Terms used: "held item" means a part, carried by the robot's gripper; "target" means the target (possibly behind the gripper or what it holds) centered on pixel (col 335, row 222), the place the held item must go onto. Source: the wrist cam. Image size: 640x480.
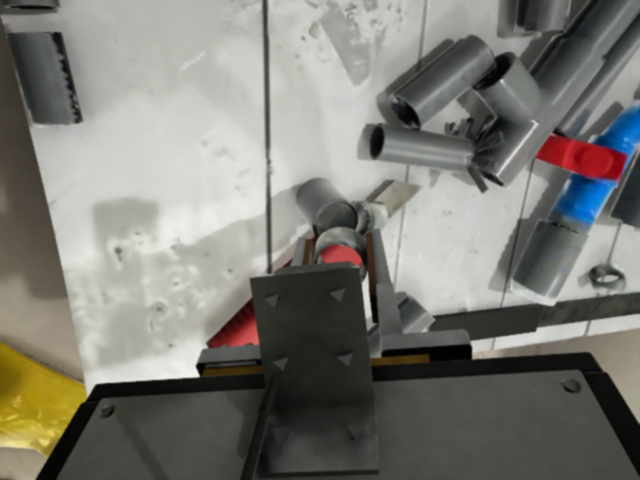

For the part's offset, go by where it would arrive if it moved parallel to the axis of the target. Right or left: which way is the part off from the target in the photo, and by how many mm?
Left, 0.9 mm
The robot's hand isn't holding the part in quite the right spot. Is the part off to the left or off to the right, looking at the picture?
It's off to the left.
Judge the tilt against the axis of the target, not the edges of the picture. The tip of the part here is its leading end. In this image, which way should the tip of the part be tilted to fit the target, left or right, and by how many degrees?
Left, 21 degrees
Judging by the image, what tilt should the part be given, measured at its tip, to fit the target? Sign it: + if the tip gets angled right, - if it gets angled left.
-21°
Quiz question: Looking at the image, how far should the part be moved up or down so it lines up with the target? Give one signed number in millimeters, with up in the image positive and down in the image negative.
+9.7 mm
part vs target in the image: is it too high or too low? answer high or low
low
